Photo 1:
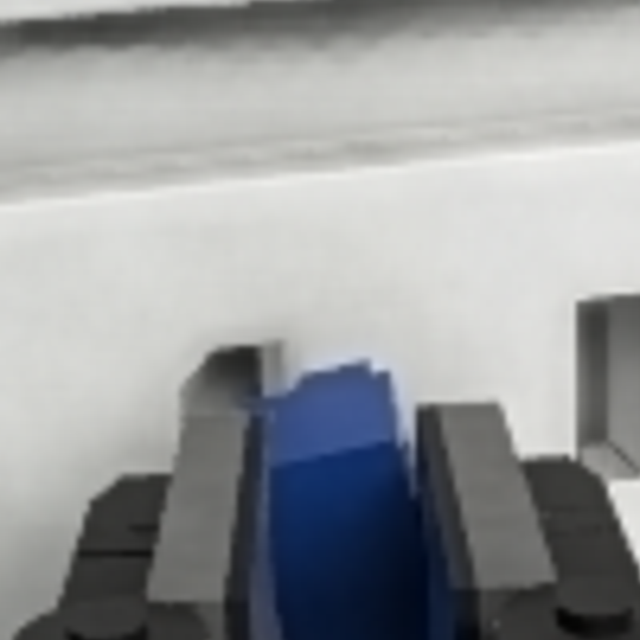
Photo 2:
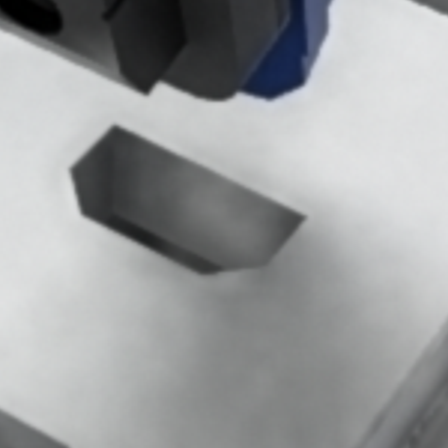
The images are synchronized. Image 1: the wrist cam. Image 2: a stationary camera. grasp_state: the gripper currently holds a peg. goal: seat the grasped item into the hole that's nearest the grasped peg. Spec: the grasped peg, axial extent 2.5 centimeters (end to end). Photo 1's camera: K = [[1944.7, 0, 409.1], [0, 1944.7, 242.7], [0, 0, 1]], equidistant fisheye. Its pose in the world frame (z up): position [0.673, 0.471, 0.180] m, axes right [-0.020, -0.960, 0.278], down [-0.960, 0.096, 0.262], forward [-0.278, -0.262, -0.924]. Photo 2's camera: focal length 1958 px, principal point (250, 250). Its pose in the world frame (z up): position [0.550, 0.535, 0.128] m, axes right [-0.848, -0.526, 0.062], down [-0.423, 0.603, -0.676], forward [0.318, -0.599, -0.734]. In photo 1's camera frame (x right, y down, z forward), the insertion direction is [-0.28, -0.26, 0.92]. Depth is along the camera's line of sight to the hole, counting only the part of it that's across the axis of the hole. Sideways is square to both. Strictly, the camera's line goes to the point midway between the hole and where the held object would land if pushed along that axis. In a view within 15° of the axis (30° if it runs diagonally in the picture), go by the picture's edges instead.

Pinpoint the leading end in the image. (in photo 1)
(344, 456)
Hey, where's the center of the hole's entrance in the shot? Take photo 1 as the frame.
(234, 443)
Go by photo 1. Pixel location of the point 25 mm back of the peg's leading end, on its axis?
(350, 578)
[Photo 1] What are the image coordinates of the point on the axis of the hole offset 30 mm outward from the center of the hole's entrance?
(309, 579)
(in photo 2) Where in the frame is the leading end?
(214, 41)
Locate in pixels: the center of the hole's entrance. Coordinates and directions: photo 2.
(175, 205)
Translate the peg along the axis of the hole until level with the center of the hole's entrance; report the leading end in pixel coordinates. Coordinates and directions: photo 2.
(207, 139)
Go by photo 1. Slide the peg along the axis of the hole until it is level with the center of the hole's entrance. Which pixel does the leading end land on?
(315, 414)
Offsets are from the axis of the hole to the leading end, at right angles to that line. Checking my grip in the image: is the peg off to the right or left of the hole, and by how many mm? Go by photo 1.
Right, 7.9 mm
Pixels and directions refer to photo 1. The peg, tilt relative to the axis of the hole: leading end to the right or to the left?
right
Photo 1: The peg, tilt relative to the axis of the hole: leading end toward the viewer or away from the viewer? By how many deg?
away, 7 deg
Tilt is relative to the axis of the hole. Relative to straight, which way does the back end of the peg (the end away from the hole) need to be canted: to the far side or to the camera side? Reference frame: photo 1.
Far side
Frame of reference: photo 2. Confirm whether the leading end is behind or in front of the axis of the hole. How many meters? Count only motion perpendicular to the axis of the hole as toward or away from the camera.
behind, 0.0078 m
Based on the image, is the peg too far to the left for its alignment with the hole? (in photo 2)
No
